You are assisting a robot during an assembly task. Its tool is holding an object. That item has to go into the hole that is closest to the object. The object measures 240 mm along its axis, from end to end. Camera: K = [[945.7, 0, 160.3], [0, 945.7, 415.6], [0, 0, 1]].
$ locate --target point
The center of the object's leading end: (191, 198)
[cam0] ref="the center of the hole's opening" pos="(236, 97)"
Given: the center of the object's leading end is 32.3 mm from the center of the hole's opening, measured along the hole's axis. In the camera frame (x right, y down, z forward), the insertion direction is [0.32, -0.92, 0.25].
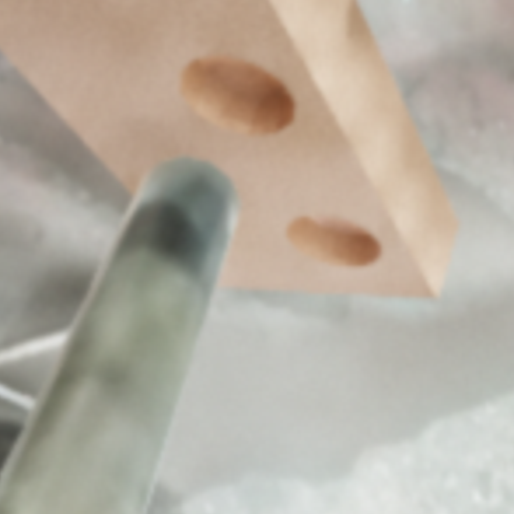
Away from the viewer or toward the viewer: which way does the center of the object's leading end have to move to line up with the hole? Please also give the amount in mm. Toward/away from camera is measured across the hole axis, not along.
Toward, 1.8 mm

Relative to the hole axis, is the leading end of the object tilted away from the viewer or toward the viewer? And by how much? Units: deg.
Away, 26.6 degrees

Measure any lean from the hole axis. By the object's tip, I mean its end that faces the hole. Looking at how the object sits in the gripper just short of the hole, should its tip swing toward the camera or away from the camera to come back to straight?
Its tip should swing 26.6° toward the camera.

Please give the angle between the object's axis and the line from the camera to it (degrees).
36.2 degrees

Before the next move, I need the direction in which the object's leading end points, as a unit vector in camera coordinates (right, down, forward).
[0.26, -0.71, 0.66]

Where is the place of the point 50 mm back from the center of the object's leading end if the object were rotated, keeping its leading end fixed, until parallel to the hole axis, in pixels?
(131, 366)

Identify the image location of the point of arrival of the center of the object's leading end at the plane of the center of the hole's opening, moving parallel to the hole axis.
(227, 98)
